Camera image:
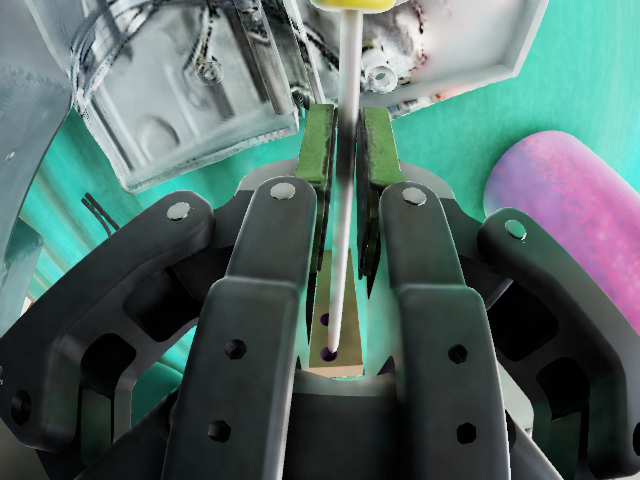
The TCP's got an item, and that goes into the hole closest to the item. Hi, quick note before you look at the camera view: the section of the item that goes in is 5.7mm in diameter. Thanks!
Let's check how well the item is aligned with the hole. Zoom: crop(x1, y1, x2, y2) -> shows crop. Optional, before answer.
crop(280, 290, 380, 390)
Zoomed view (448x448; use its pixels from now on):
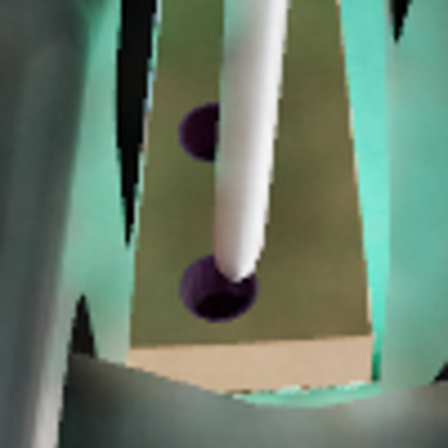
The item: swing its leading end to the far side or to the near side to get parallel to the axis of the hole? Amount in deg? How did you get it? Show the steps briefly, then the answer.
If it were straight, the item would be seen about 26° from end-on
It's seen about 31° from end-on
Its tail end leans 31 - 26 = 5° to the far side, so its leading end points to the near side
=> Far side, 5°
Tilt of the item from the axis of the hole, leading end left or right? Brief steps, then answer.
Leading end at [234, 277]
30 mm back along its center line: [247, 129]
If it were straight, that would be at [219, 152]
The difference has a component of 31.3 px right
At about 9.8 px/mm, that's 31.3 / 9.8 = 3.2 mm
Its tail end leans asin(3.2 / 30) = 6° that way, so its leading end points left
=> Left
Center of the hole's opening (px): [219, 287]
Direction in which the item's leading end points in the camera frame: [-0.01, 0.79, 0.61]
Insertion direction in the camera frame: [0.08, 0.73, 0.68]
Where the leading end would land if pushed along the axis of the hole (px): [235, 287]
